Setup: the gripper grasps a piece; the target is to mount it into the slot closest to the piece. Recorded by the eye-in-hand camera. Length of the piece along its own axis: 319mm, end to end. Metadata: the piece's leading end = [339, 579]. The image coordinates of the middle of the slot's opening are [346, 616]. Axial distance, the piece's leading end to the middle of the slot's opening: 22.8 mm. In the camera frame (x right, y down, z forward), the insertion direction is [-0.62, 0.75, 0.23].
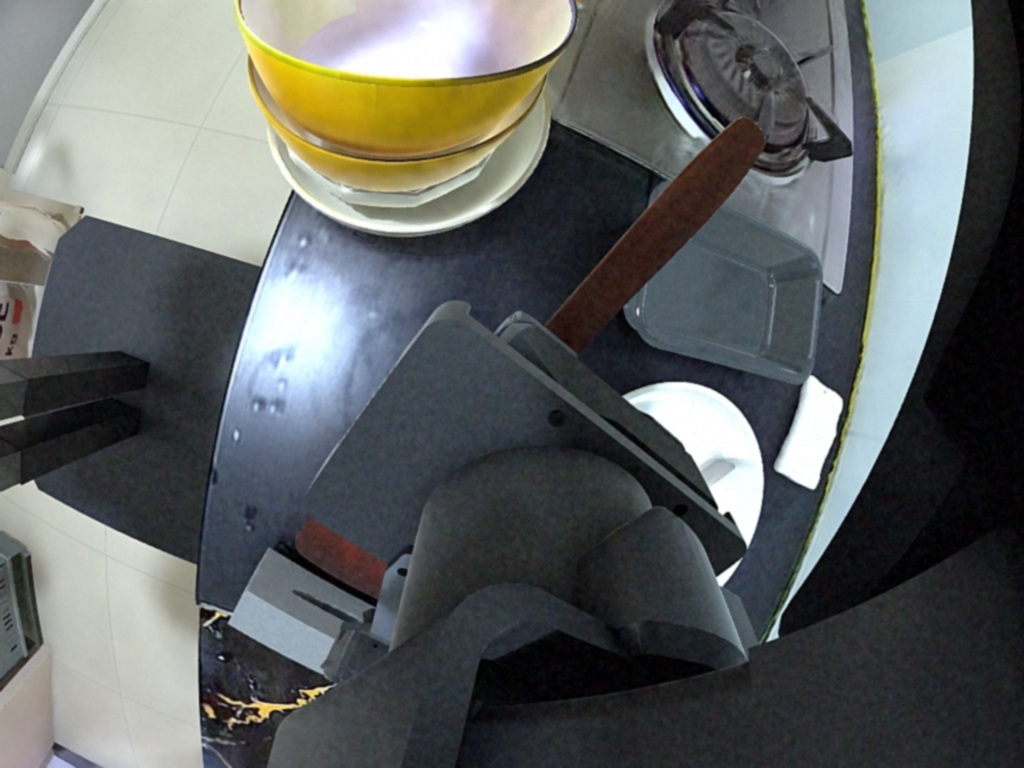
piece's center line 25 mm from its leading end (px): [356, 561]
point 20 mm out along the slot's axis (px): [359, 601]
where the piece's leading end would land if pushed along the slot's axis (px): [325, 597]
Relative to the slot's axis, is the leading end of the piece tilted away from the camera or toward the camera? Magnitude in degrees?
away, 6.0°
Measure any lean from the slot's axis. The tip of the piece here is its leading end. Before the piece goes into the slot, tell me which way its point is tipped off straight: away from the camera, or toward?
Away
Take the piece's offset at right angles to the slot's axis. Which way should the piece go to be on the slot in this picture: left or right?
right
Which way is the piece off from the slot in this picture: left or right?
left
